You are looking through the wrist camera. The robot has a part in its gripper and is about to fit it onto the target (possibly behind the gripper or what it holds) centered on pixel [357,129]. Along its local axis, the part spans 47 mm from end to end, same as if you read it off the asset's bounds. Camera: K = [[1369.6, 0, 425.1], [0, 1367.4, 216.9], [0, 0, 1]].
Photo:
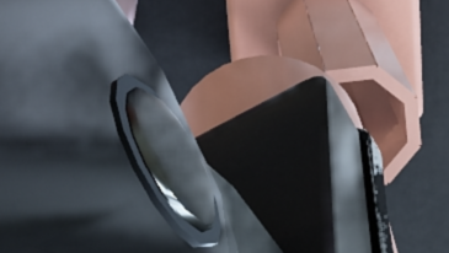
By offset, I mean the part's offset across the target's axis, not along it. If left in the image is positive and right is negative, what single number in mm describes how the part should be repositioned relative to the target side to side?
-8.9 mm
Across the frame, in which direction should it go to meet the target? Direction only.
right
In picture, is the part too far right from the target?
No
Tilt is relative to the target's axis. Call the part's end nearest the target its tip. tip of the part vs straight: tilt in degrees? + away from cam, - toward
-6°
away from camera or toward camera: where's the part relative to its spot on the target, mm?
toward camera, 3.7 mm
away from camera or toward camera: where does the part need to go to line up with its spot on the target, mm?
away from camera, 3.7 mm
